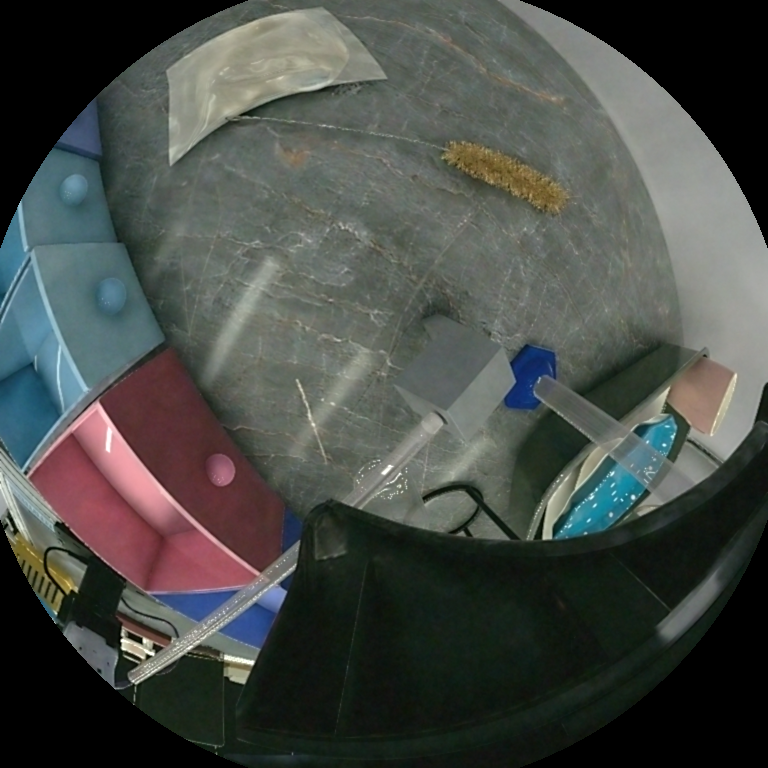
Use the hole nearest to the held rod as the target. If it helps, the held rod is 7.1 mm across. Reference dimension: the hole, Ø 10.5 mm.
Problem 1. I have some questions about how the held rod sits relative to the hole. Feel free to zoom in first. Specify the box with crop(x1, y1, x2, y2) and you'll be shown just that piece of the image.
crop(390, 370, 490, 470)
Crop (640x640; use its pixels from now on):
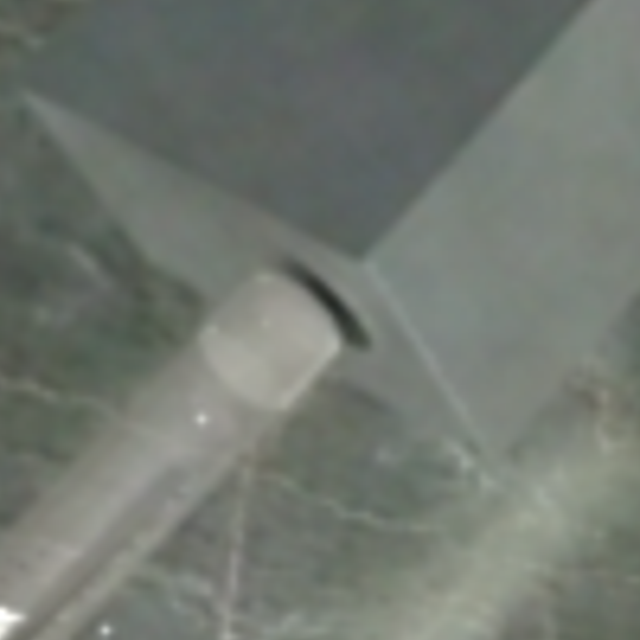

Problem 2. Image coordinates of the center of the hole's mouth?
x=311, y=294

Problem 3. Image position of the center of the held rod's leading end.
x=294, y=315

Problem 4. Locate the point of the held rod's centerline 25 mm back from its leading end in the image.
x=25, y=598

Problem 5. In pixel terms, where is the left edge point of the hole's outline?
x=249, y=237

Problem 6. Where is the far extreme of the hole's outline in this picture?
x=298, y=308

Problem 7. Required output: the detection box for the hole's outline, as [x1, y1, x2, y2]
[248, 236, 374, 351]

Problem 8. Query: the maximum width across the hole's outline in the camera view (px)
166 px

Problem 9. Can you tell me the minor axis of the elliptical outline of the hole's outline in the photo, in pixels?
39 px

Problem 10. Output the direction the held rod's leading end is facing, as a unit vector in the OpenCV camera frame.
[0.69, -0.62, 0.37]

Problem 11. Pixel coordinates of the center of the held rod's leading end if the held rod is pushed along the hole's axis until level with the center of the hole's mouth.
x=311, y=297

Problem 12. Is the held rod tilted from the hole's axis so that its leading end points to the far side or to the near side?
Far side
